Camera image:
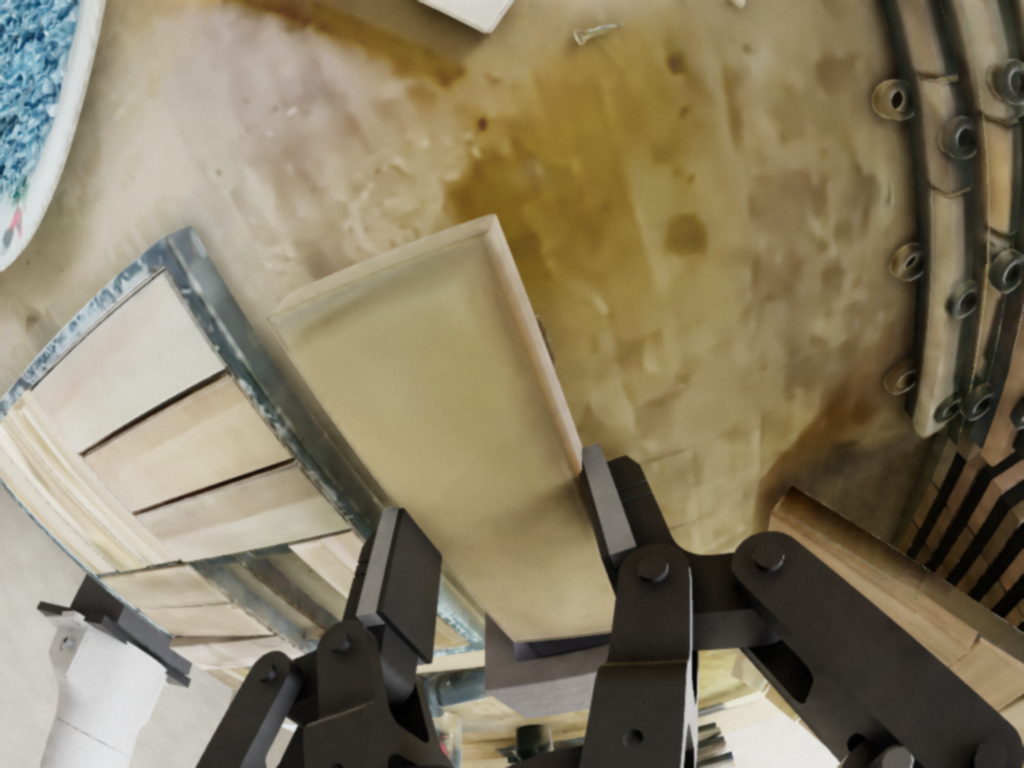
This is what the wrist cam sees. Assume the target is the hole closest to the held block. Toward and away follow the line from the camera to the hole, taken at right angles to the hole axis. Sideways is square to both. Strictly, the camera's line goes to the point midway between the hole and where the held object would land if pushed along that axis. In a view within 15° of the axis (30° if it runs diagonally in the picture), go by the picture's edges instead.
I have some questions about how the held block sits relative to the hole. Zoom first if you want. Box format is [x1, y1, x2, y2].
[310, 200, 860, 750]
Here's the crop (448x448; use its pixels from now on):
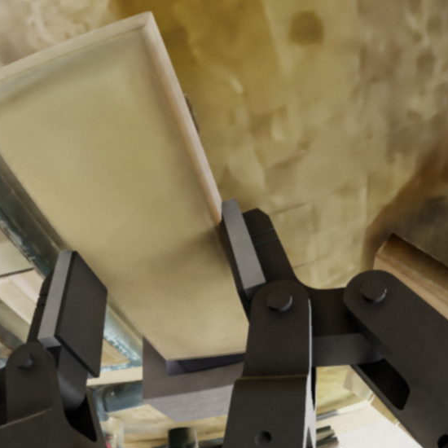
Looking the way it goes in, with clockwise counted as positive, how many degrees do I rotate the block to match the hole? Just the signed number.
-6
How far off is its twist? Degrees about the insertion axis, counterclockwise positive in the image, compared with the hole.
-6
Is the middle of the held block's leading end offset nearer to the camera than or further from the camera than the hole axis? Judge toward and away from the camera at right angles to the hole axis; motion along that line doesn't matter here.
further
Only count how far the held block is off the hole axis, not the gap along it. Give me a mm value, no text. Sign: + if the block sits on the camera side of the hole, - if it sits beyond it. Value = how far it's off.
-3
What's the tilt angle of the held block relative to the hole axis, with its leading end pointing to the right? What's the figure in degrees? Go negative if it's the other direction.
-1
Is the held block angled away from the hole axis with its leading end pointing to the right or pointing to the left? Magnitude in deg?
left, 1°
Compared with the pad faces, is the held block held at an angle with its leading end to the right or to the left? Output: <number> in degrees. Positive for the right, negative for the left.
0
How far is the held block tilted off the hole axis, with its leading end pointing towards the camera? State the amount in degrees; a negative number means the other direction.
-1
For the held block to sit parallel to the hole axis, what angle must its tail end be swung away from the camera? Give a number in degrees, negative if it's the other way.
1
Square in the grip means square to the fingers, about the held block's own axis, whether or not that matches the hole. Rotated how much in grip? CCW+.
-9°
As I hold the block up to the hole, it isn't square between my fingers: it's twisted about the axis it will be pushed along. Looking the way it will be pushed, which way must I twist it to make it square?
Counterclockwise
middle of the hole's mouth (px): [218, 352]
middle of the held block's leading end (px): [214, 345]
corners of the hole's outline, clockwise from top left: [165, 348], [269, 324], [276, 353], [166, 377]
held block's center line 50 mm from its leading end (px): [182, 292]
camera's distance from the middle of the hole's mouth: 18.6 cm
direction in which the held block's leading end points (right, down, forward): [0.33, 0.77, 0.54]
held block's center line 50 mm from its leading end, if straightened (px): [180, 292]
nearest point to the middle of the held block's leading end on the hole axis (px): [216, 349]
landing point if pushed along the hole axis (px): [216, 347]
